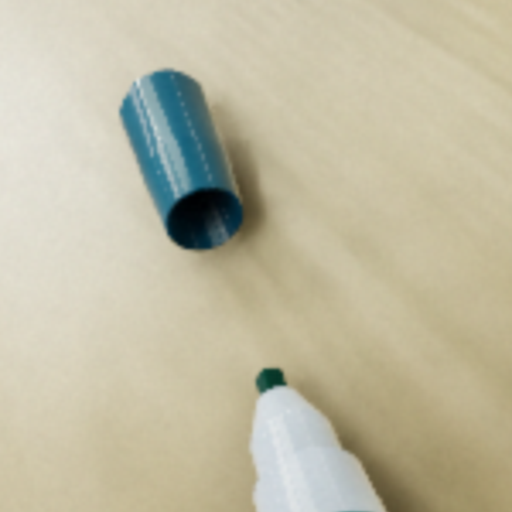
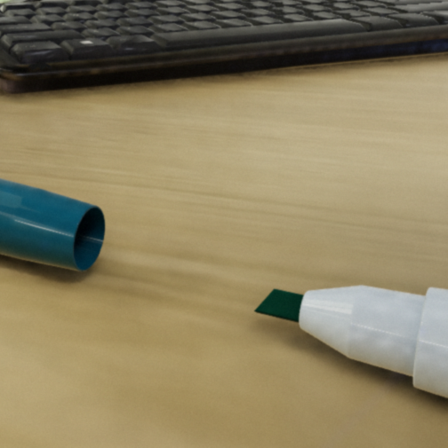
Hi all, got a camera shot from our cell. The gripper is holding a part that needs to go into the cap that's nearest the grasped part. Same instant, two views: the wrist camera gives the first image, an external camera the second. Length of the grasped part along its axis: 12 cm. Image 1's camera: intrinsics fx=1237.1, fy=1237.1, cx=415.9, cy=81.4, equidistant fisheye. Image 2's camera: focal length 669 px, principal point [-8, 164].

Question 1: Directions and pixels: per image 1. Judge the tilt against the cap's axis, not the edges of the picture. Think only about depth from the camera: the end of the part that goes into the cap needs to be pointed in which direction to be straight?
Toward the camera
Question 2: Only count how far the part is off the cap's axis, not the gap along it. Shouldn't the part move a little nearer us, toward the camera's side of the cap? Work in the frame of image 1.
Yes
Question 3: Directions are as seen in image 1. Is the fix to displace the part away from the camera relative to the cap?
No
